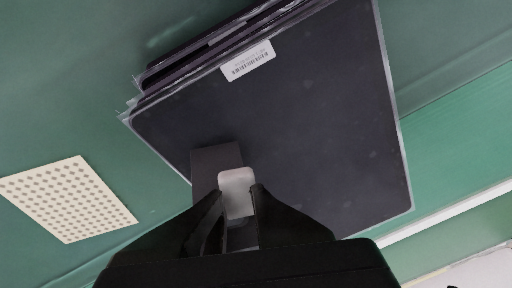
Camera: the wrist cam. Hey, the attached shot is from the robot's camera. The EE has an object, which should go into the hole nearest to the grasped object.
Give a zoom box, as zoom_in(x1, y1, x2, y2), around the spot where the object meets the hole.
zoom_in(160, 158, 290, 288)
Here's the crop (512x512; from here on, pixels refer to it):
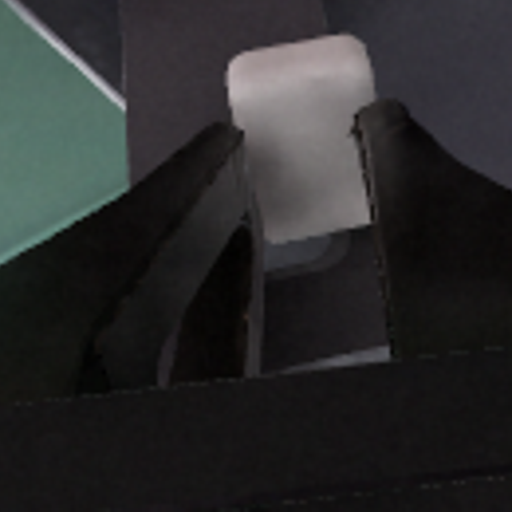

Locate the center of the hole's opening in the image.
(249, 228)

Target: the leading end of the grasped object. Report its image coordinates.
(323, 218)

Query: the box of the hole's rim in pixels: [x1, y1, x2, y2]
[169, 177, 330, 284]

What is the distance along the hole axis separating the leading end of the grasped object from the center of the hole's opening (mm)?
2 mm

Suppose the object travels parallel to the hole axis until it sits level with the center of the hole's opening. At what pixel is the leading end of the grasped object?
(324, 228)

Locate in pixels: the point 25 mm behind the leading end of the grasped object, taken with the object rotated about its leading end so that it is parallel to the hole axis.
(299, 103)

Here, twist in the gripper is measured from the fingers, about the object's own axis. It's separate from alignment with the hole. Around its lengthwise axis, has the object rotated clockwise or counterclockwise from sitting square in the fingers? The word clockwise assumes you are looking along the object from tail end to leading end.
counterclockwise

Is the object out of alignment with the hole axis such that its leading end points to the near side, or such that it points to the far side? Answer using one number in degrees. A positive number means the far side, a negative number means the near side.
-18

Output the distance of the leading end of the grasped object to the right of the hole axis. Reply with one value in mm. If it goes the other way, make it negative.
10

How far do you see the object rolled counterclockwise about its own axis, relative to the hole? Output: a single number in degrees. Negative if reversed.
1

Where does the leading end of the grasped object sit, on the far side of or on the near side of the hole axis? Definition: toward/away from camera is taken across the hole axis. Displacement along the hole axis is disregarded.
near side

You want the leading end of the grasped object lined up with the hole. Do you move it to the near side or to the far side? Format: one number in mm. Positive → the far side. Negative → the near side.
3

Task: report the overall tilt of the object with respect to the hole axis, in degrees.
18°
